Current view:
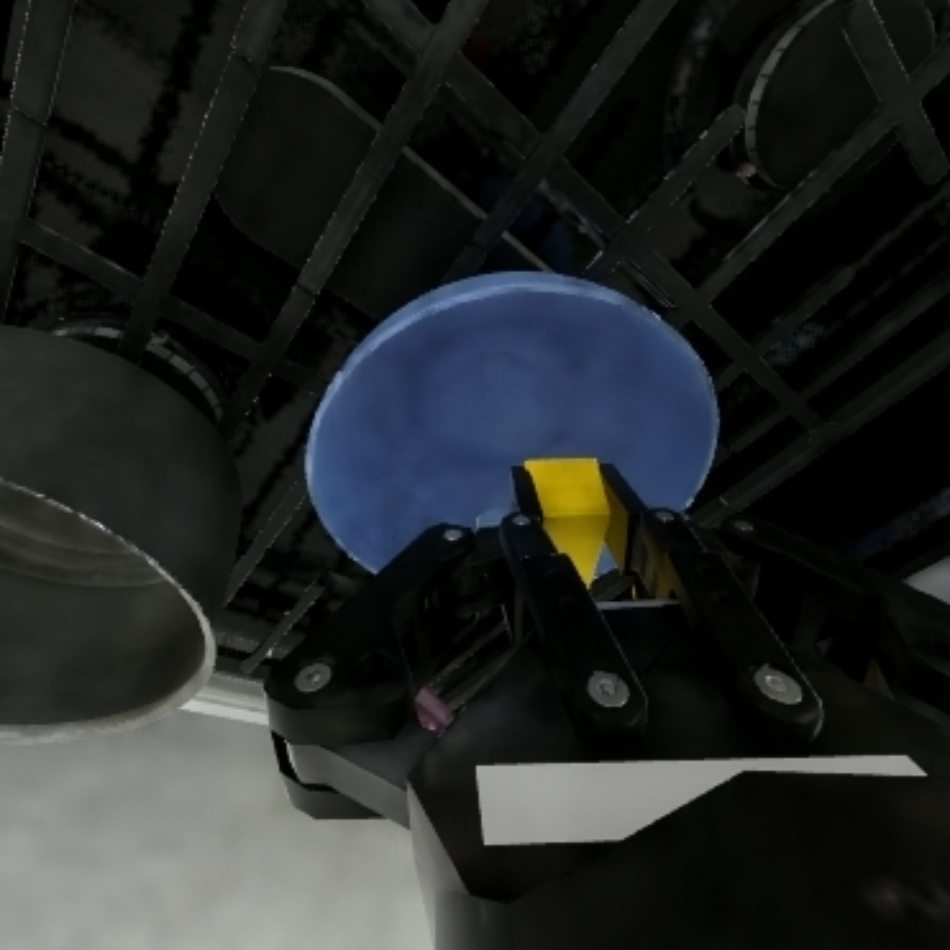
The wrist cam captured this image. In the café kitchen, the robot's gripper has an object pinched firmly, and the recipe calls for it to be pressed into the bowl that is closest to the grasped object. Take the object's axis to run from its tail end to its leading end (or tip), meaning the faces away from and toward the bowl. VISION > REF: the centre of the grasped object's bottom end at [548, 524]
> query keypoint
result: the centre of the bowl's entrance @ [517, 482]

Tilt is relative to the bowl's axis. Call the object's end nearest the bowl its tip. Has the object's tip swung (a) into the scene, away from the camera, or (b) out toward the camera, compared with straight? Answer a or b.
b

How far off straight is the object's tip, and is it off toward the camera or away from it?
6°, toward the camera

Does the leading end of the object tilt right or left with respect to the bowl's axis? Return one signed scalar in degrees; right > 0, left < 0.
3

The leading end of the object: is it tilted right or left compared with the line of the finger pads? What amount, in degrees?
Unclear from this view: probably between 16 degrees left and 24 degrees right. A closer look or another angle would help.

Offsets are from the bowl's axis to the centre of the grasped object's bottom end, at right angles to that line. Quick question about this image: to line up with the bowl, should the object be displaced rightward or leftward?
It should be displaced leftward.

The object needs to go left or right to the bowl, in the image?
Left

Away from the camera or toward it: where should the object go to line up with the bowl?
Toward it

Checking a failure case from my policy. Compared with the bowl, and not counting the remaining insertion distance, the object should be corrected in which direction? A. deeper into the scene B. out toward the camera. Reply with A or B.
B

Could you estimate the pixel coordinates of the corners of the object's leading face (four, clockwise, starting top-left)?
[524, 459], [596, 456], [567, 573], [512, 576]

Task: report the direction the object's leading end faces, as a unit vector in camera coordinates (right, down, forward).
[-0.06, -0.69, 0.72]

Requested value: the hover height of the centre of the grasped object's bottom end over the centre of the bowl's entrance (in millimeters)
13.0 mm

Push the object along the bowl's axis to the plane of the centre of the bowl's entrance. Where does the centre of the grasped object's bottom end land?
[543, 502]

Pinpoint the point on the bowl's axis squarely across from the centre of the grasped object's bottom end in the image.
[522, 504]
